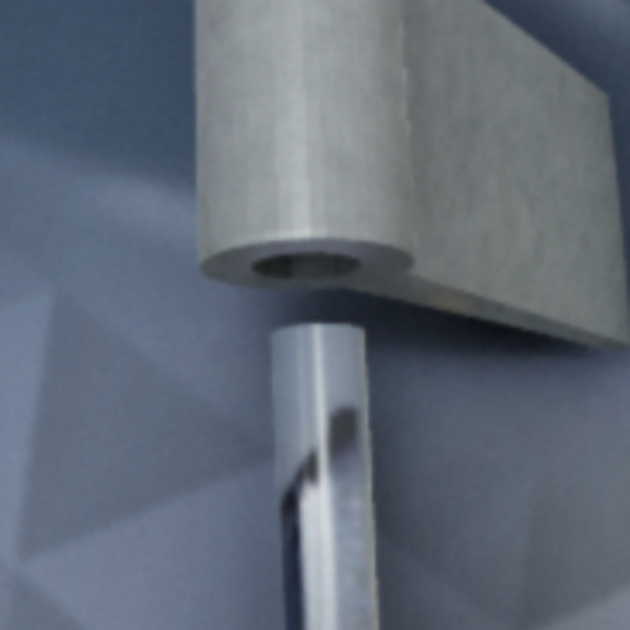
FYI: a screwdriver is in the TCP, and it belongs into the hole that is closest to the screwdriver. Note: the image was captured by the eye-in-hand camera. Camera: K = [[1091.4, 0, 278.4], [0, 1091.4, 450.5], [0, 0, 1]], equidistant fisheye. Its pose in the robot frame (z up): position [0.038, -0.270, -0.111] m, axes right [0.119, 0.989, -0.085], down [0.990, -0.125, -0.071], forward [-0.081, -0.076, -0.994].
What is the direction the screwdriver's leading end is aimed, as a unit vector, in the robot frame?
[-1.00, 0.08, -0.01]
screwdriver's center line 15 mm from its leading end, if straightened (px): (323, 528)
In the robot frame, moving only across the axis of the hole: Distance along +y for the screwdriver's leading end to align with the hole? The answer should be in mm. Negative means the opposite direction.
-0.3
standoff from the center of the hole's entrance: 3.6 mm
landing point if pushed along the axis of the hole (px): (315, 286)
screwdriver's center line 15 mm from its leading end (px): (326, 528)
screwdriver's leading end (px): (317, 332)
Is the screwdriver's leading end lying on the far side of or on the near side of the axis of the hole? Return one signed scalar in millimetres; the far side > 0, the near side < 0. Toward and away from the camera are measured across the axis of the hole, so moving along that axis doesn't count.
+6.7
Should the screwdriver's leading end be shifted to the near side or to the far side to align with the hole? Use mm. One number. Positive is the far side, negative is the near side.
-6.7
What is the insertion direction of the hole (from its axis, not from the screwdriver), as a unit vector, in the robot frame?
[-1.00, 0.09, 0.00]
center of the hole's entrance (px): (306, 266)
